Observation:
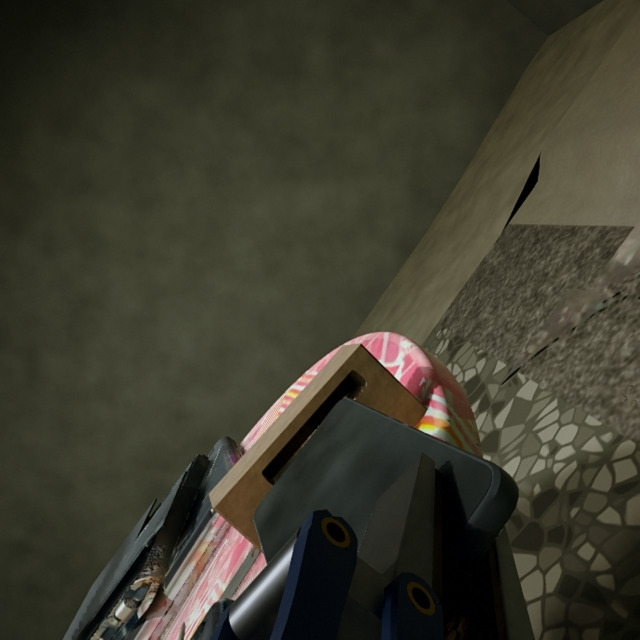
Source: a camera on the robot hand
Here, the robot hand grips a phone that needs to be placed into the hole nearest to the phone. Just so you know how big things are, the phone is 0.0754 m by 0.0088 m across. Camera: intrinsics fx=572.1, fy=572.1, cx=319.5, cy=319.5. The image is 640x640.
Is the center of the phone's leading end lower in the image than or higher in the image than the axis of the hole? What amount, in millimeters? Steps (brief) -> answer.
Leading end at (303, 458), hole at (316, 427)
Gap along the axis ≈ 34.9 mm
Pushed straight in, it lands at (290, 448)
Its miss has a component of 20.4 px toward the bottom of the picture
Scale that way ≈ 1.79 px/mm
Offset = 20.4 / 1.79 = 11.4 mm
Answer: 11.4 mm lower
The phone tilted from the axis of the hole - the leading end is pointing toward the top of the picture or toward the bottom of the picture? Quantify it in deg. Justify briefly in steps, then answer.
Leading end at (303, 458)
50 mm back along its center line: (325, 484)
If it were straight, that would be at (329, 476)
The difference has a component of 7.7 px toward the bottom of the picture
At about 2.44 px/mm, that's 7.7 / 2.44 = 3.2 mm
Its rear end leans asin(3.2 / 50) = 4° that way, so its leading end points toward the top of the picture
Answer: 4° up
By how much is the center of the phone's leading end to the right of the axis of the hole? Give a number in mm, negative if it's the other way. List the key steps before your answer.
Leading end at (303, 458), hole at (316, 427)
Gap along the axis ≈ 34.9 mm
Pushed straight in, it lands at (290, 448)
Its miss has a component of 26.1 px to the left
Scale that way ≈ 1.73 px/mm
Offset = 26.1 / 1.73 = 15.1 mm
Answer: -15.1
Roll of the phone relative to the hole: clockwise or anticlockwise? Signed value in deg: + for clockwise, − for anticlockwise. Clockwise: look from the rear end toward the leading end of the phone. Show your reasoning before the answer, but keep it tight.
Across its leading end, its midline runs from (261, 513) to (344, 405)
Matched to the hole, that would run from (257, 509) to (348, 408)
So it's rolled about 5° anticlockwise
Answer: -5
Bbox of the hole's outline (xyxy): [259, 368, 369, 489]
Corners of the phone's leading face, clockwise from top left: (337, 400), (350, 410), (268, 518), (255, 508)
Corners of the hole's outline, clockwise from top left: (353, 368), (369, 383), (276, 489), (259, 473)
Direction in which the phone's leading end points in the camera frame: [-0.21, 0.02, 0.98]
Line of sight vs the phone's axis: 16°
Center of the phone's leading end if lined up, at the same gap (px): (332, 434)
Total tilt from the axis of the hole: 4°
